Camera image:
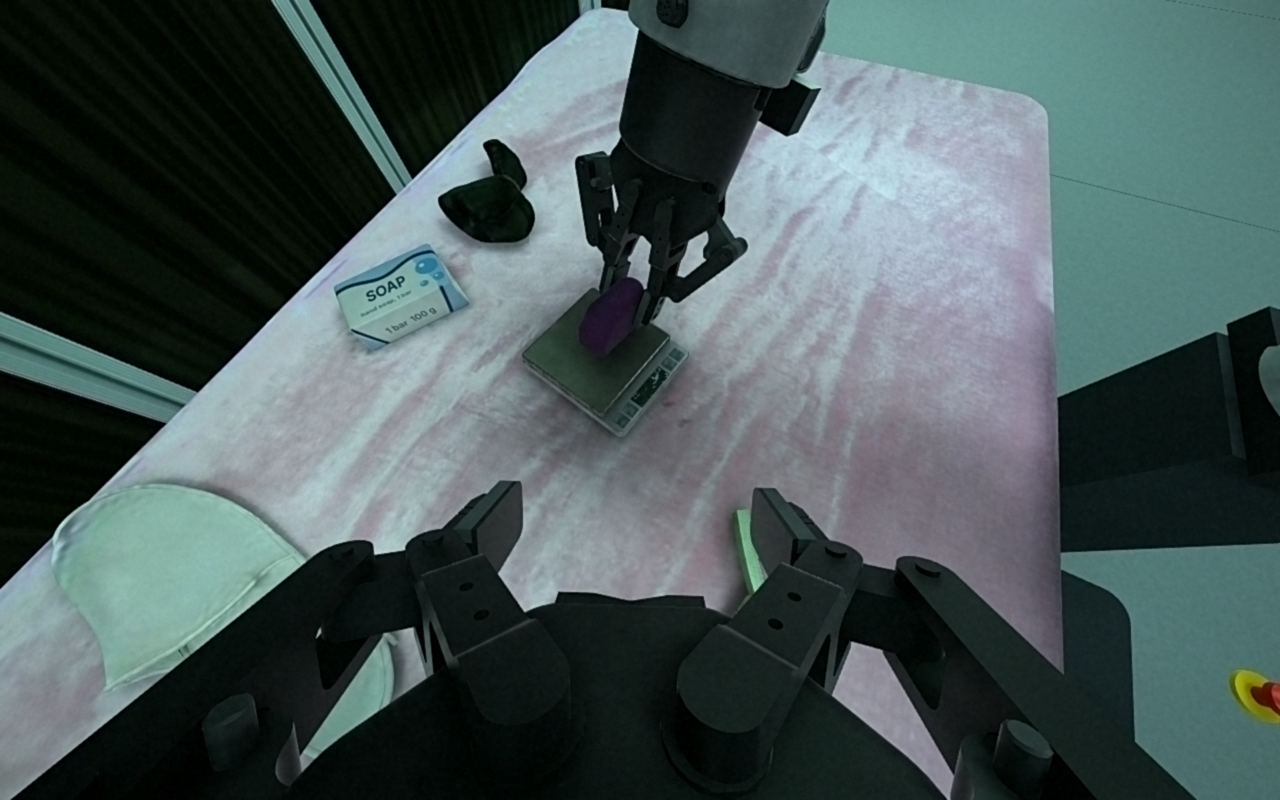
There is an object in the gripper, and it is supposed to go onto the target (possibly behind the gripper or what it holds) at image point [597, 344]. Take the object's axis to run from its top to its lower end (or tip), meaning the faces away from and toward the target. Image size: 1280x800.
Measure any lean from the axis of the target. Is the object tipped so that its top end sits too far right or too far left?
right
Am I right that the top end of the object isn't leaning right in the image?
No
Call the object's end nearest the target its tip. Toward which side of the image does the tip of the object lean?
Left
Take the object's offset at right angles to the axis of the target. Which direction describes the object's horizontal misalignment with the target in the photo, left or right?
Right
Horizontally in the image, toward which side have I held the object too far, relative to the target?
The right.
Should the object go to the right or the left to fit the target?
It should go to the left.
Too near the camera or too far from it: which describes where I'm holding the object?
Too far from it.
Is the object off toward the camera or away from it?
away
